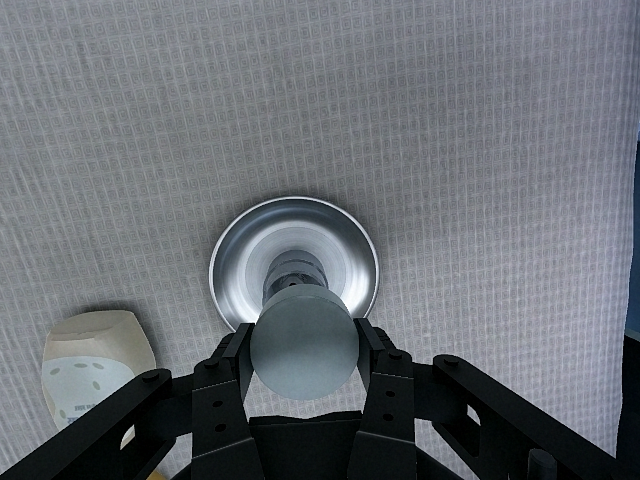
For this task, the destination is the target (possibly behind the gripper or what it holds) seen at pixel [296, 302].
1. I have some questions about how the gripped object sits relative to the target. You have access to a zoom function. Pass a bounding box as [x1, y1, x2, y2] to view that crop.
[220, 250, 400, 430]
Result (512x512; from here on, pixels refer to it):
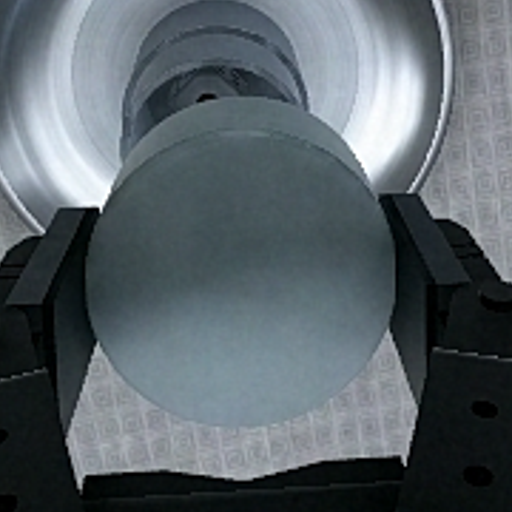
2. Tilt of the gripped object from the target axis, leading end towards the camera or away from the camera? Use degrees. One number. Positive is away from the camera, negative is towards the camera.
+6
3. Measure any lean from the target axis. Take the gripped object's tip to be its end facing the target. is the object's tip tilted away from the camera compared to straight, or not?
yes
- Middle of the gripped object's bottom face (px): (242, 227)
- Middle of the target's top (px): (216, 149)
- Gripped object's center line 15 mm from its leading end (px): (242, 263)
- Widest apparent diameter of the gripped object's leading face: 272 px
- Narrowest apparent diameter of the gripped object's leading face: 259 px
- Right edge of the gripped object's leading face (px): (376, 222)
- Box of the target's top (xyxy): [120, 58, 309, 235]
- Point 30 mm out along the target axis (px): (215, 210)
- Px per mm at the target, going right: 4.2
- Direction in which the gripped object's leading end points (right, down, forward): [-0.06, -0.10, 0.99]
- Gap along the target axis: 38 mm
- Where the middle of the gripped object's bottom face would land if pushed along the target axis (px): (237, 145)
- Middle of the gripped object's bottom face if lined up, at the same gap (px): (215, 232)
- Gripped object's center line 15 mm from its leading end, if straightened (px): (244, 271)
